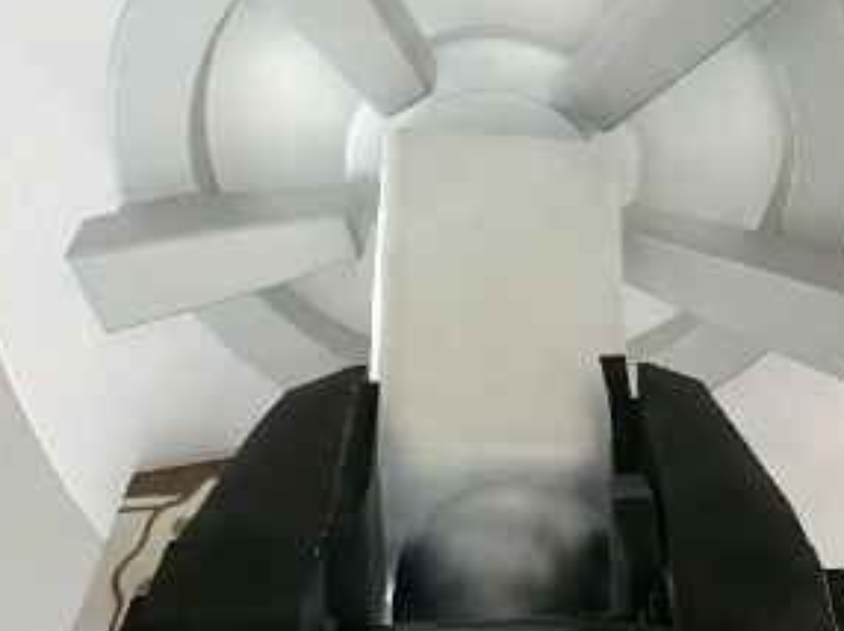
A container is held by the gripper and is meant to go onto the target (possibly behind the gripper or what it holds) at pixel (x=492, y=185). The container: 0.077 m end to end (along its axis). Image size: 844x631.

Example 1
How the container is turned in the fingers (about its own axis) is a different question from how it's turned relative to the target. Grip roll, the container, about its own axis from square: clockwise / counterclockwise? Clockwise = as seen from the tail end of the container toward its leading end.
Clockwise
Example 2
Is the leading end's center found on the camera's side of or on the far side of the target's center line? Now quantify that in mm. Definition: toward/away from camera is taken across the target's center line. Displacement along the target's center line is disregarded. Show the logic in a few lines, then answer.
Leading end at [491, 222], target at [492, 185]
Gap along the axis ≈ 14.6 mm
Pushed straight on, it lands at [496, 169]
Its miss has a component of 15.9 px towards the camera
Scale that way ≈ 4.99 px/mm
Offset = 15.9 / 4.99 = 3.2 mm
Answer: Camera's side, 3.2 mm
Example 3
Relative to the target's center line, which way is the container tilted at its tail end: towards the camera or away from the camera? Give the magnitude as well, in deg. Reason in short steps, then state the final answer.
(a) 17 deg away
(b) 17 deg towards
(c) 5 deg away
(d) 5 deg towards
If it were straight, the container would be seen about 36° from end-on
It's seen about 41° from end-on
Its tail end leans 41 - 36 = 5° away from the camera, so its leading end points towards the camera
Answer: c
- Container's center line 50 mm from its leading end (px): [493, 489]
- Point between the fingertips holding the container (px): [493, 447]
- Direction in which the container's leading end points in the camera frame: [-0.06, -0.54, 0.84]
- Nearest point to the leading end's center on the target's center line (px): [486, 238]
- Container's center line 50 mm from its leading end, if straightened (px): [468, 466]
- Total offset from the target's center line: 3.2 mm
